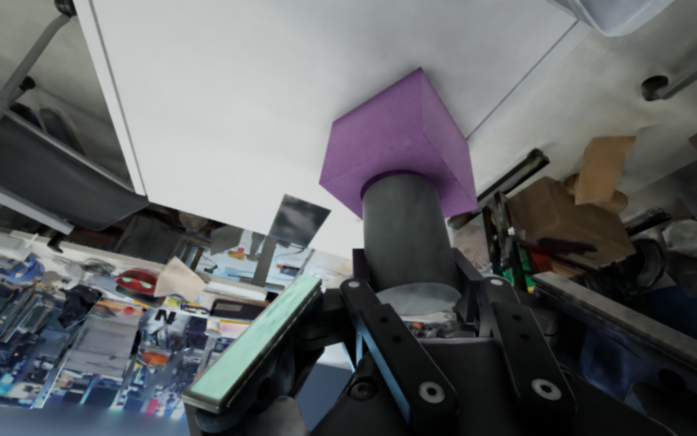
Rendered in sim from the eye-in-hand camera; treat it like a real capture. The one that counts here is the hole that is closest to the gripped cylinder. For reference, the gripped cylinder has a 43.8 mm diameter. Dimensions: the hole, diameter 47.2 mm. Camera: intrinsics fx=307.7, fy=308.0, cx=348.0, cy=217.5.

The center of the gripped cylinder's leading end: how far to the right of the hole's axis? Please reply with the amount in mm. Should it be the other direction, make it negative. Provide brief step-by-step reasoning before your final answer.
Leading end at (399, 199), hole at (399, 197)
Gap along the axis ≈ 3.4 mm
Pushed straight in, it lands at (399, 194)
Its miss has a component of 0.2 px left
Scale that way ≈ 1.7 px/mm
Offset = 0.2 / 1.7 = 0.1 mm
Answer: -0.1
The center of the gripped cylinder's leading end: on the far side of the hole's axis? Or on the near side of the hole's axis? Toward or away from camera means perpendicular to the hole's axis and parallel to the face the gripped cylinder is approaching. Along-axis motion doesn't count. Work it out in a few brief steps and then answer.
Leading end at (399, 199), hole at (399, 197)
Gap along the axis ≈ 3.4 mm
Pushed straight in, it lands at (399, 194)
Its miss has a component of 3.0 px to the near side
Scale that way ≈ 1.07 px/mm
Offset = 3.0 / 1.07 = 2.8 mm
Answer: Near side
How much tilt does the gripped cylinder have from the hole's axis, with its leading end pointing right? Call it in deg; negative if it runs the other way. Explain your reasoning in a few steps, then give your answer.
Leading end at (399, 199)
50 mm back along its center line: (410, 277)
If it were straight, that would be at (397, 277)
The difference has a component of 13.1 px right
At about 2.06 px/mm, that's 13.1 / 2.06 = 6.4 mm
Its back end leans asin(6.4 / 50) = 7° that way, so its leading end points left
Answer: -7
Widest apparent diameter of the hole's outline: 81 px
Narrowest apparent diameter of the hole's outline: 50 px
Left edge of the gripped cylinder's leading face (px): (362, 202)
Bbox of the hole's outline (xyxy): [360, 169, 441, 220]
